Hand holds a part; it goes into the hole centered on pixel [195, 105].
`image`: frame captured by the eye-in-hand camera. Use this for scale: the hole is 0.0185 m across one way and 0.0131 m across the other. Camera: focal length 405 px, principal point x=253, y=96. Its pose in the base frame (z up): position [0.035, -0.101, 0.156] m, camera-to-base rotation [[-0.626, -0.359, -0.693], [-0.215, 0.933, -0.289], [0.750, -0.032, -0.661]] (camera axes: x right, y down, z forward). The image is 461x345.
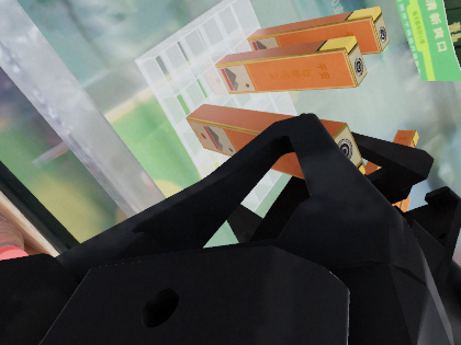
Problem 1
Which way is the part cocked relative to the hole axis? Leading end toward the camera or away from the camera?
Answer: Away

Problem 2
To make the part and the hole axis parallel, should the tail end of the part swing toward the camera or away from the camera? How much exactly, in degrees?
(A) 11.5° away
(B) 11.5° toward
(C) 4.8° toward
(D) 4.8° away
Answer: A

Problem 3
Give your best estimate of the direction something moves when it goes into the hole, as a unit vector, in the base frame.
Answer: [0.00, 0.00, -1.00]

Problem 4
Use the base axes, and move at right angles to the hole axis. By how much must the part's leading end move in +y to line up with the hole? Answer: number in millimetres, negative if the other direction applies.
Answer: -9

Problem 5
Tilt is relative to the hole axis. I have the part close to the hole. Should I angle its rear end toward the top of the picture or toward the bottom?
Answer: Top

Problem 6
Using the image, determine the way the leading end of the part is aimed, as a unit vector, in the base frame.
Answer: [-0.16, -0.15, -0.98]

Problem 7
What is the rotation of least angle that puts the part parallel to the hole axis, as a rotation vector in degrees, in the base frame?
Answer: [9, -9, 0]

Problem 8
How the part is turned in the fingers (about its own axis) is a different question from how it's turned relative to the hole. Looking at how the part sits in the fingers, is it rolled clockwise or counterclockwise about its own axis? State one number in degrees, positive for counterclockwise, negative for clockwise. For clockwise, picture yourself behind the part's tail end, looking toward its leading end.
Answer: 1.0

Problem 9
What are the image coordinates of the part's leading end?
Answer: x=203, y=125

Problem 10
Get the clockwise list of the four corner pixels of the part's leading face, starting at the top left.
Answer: x=184, y=117, x=203, y=102, x=221, y=133, x=203, y=149

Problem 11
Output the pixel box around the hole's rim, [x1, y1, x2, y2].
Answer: [176, 80, 212, 130]

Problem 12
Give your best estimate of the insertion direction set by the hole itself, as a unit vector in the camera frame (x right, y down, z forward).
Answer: [-0.75, 0.03, 0.66]

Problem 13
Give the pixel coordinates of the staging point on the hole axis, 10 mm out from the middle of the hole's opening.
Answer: x=210, y=105

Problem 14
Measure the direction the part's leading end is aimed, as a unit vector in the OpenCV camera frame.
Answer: [-0.60, -0.05, 0.80]

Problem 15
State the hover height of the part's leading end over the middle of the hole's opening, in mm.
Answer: 6 mm

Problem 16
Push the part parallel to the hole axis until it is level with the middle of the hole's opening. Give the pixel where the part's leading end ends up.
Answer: x=195, y=125

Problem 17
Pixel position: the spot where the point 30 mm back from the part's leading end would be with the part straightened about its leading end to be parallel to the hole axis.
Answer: x=254, y=127
